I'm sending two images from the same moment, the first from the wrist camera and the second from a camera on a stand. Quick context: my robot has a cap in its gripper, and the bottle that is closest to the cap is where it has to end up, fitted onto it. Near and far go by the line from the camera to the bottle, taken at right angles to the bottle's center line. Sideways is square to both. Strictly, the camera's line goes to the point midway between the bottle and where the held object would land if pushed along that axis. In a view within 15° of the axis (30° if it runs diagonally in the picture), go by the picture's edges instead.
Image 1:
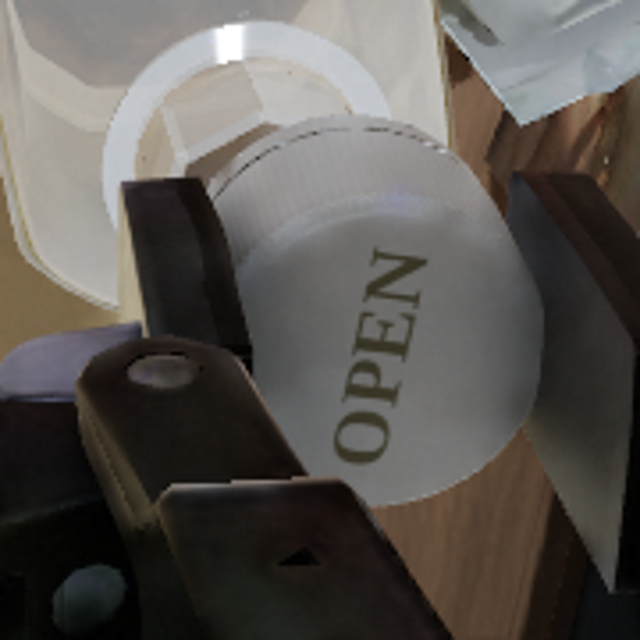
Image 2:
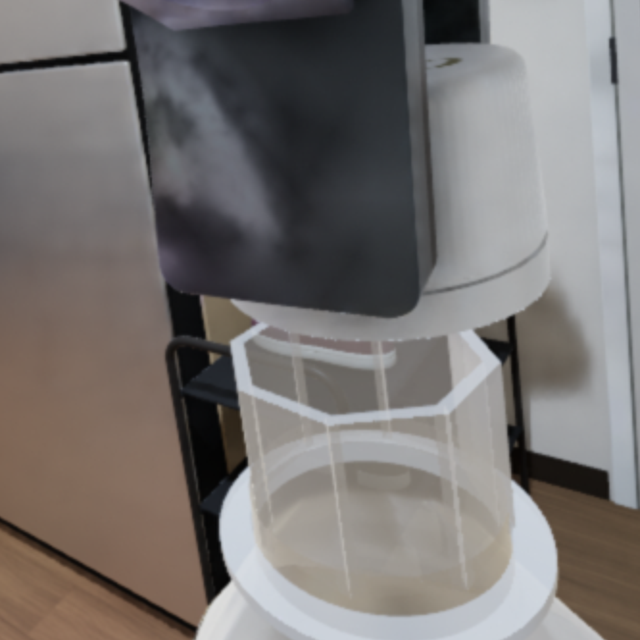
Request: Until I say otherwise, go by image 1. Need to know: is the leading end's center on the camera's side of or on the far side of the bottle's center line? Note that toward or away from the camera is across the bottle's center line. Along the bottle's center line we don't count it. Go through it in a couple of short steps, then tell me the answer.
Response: Image 1: leading end at (339, 267), bottle at (276, 229)
Image 2: leading end at (375, 270), bottle at (353, 350)
Let g be the gap along the axis, d the offset away from image 1's camera, and s the offset to the right in image 1
s ≈ 4.1 mm
In image 1 it looks 5.6 mm out along the axis: 0.38 g + 0.93 d - 0.03 s = 5.6
In image 2 it looks 7.8 mm out along the axis: 0.88 g + 0.04 d + 0.47 s = 7.8
Solving: g = 6.5 mm, d = 3.5 mm
Answer: Far side
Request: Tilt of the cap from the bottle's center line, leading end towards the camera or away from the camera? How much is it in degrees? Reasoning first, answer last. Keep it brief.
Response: Leading end at (339, 267)
20 mm back along its center line: (377, 351)
If it were straight, that would be at (380, 352)
The difference has a component of 2.2 px towards the camera
At about 10.47 px/mm, that's 2.2 / 10.47 = 0.2 mm
Its tail end leans asin(0.2 / 20) = 1° that way, so its leading end points away from the camera
Answer: 1° away
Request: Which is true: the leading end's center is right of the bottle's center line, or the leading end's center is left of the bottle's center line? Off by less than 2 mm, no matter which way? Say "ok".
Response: Right
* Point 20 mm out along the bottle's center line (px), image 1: (308, 308)
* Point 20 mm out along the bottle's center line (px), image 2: (329, 159)
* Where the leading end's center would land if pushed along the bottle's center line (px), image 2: (382, 329)
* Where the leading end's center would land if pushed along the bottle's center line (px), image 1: (327, 243)
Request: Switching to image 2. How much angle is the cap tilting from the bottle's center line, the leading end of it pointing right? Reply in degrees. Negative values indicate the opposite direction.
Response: 1
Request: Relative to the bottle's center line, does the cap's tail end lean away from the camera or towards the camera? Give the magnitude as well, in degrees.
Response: 0°
